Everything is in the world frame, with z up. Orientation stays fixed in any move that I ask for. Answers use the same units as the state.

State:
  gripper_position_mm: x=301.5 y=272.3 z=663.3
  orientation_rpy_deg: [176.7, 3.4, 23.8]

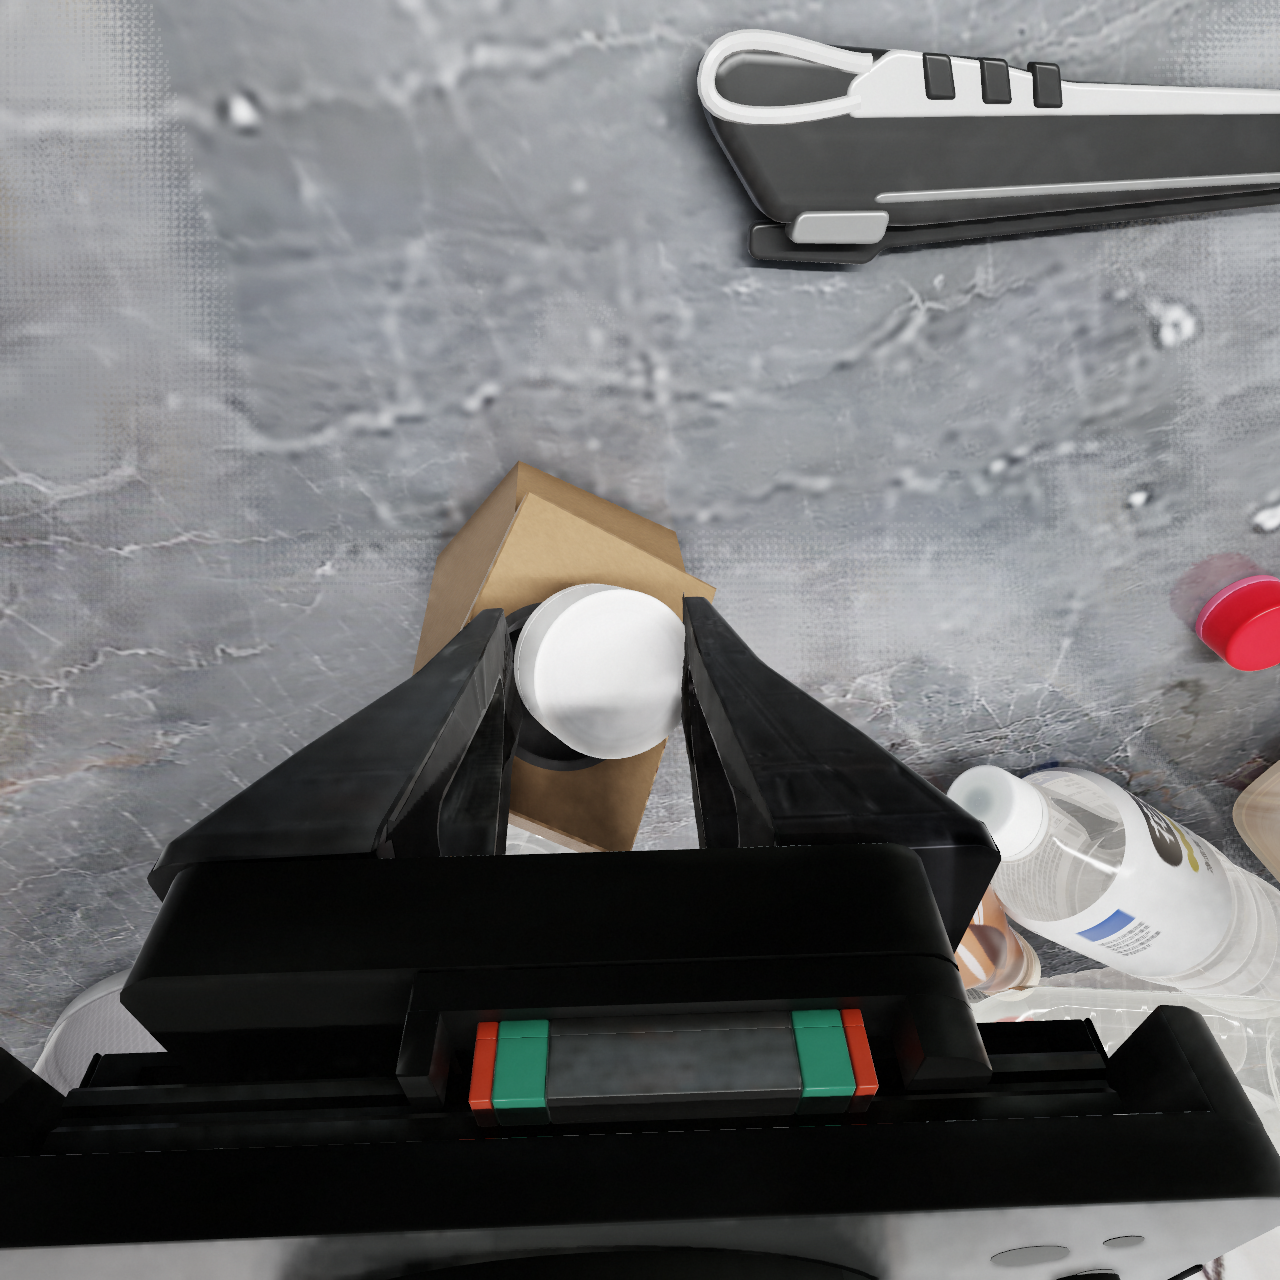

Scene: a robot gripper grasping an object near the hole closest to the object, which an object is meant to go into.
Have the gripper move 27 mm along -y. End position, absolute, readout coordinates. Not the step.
x=301.5 y=245.3 z=663.3
